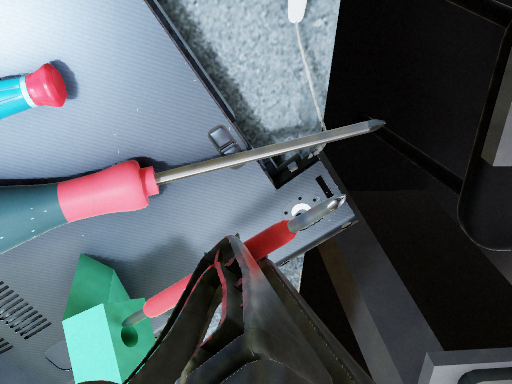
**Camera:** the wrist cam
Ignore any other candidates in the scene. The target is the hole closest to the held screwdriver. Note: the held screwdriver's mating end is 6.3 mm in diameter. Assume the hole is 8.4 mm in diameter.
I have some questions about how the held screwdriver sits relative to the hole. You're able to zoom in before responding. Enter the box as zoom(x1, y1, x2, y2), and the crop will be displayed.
zoom(70, 264, 190, 384)
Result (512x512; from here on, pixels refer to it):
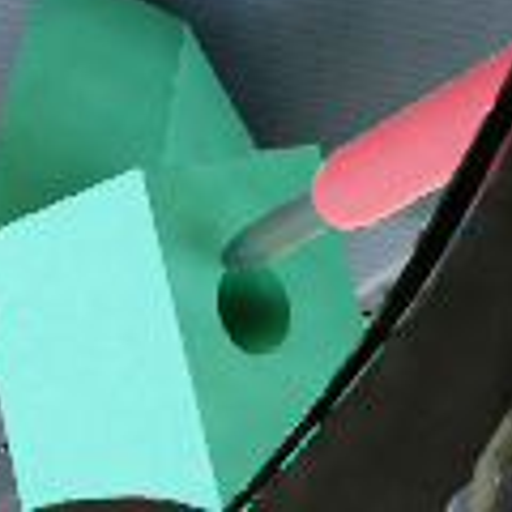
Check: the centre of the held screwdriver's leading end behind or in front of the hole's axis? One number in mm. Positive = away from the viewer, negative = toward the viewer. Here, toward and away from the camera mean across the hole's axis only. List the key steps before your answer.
Leading end at [228, 259], hole at [254, 307]
Gap along the axis ≈ 1.1 mm
Pushed straight in, it lands at [219, 263]
Its miss has a component of 18.5 px toward the viewer
Scale that way ≈ 8.62 px/mm
Offset = 18.5 / 8.62 = 2.1 mm
=> -2.1
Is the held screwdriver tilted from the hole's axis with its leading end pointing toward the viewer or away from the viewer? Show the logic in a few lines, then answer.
Leading end at [228, 259]
30 mm back along its center line: [439, 137]
If it were straight, that would be at [488, 153]
The difference has a component of 36.3 px toward the viewer
At about 8.11 px/mm, that's 36.3 / 8.11 = 4.5 mm
Its tail end leans asin(4.5 / 30) = 9° that way, so its leading end points away from the viewer
=> away
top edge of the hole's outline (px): [238, 260]
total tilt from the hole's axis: 10°
